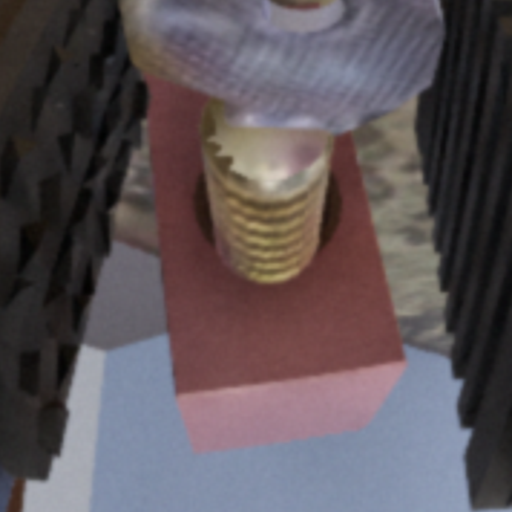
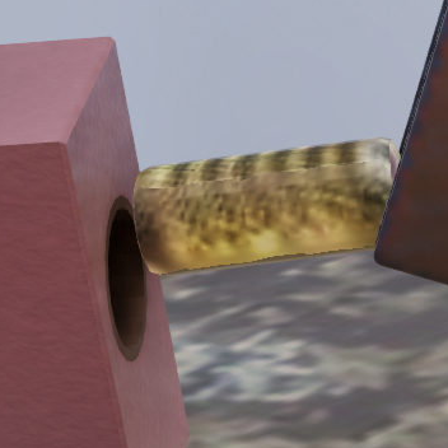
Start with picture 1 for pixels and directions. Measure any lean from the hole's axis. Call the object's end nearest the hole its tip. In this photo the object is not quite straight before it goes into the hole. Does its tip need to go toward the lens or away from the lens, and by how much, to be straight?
Toward the lens, 3°
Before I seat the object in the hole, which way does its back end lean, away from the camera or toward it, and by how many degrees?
Toward the camera, by 3 degrees.
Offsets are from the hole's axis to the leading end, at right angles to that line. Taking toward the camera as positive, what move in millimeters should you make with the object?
-6.4 mm
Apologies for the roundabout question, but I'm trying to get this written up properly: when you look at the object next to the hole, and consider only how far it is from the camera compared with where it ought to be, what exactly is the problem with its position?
It's too close to the camera
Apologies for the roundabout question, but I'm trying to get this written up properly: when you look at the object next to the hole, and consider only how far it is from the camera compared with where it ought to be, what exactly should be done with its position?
Move it farther from the camera
